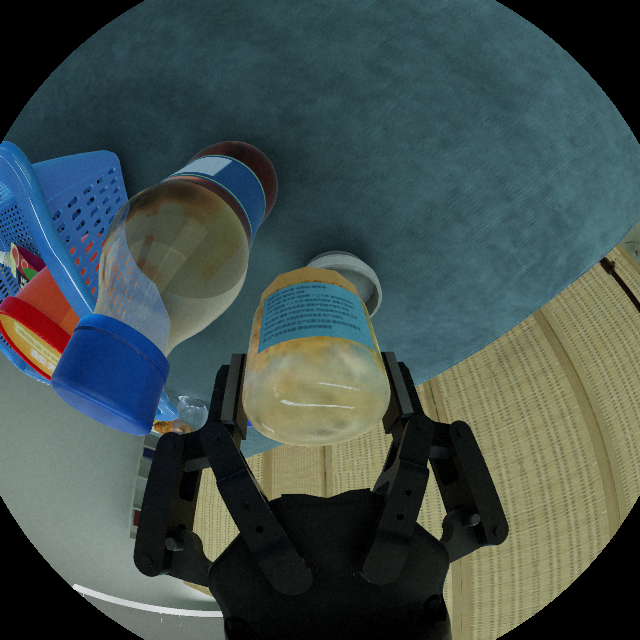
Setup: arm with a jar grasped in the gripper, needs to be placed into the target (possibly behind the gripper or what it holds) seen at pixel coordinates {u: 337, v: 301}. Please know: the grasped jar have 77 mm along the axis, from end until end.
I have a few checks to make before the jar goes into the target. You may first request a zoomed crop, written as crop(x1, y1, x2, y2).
crop(70, 120, 450, 500)
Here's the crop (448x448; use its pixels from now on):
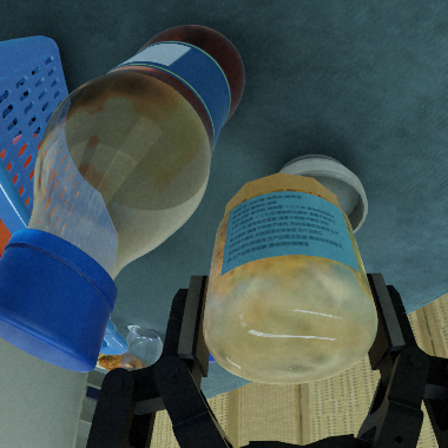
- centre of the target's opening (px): (315, 214)
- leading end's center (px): (283, 224)
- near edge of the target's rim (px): (315, 174)
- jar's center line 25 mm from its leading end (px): (285, 259)
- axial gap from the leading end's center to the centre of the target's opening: 32.2 mm
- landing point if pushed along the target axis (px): (283, 185)
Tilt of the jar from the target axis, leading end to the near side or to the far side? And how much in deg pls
5 degrees to the far side
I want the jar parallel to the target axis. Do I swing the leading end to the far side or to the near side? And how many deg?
5 degrees to the near side
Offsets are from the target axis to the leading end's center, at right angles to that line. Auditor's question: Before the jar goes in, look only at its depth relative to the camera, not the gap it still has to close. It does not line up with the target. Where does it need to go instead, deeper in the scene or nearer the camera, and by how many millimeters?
Deeper in the scene, 25.1 mm
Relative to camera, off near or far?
Near
